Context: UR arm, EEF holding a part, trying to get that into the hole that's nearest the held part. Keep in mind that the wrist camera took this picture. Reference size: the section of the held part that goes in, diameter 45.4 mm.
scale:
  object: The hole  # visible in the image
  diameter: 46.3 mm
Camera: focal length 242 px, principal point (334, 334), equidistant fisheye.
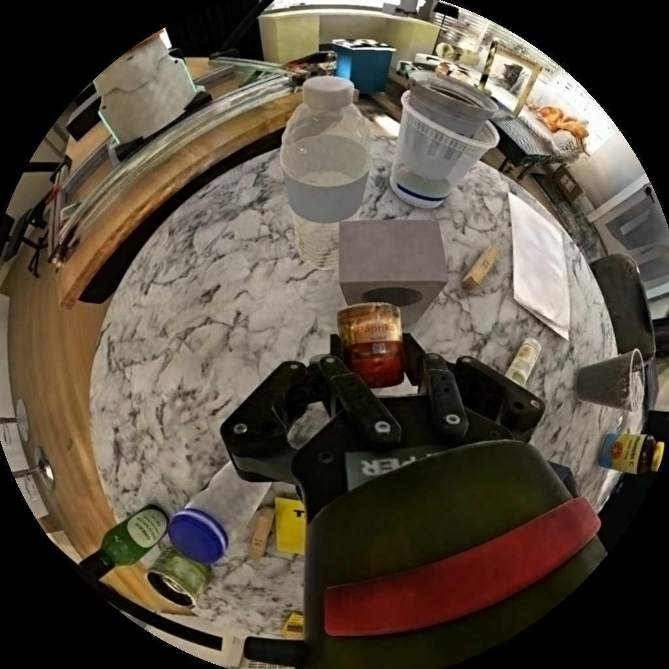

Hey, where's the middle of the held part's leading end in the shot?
(367, 308)
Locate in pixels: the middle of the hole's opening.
(391, 298)
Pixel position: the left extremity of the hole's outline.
(359, 299)
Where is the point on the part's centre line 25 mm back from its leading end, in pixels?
(370, 343)
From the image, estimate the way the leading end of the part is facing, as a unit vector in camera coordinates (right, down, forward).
[-0.07, -0.99, 0.13]
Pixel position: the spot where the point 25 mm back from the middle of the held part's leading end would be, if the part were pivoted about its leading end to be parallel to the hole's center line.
(367, 343)
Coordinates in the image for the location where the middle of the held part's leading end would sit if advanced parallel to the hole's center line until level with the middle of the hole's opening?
(367, 298)
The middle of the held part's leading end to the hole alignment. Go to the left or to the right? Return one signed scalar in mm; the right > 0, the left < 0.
+17
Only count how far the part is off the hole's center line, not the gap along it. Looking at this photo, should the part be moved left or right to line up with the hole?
It should be moved right.
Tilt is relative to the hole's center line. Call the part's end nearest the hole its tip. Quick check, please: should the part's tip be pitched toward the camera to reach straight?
No
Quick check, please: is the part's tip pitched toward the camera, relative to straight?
Yes
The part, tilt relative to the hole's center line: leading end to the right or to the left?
left
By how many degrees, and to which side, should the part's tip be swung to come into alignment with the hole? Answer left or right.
4 degrees, right
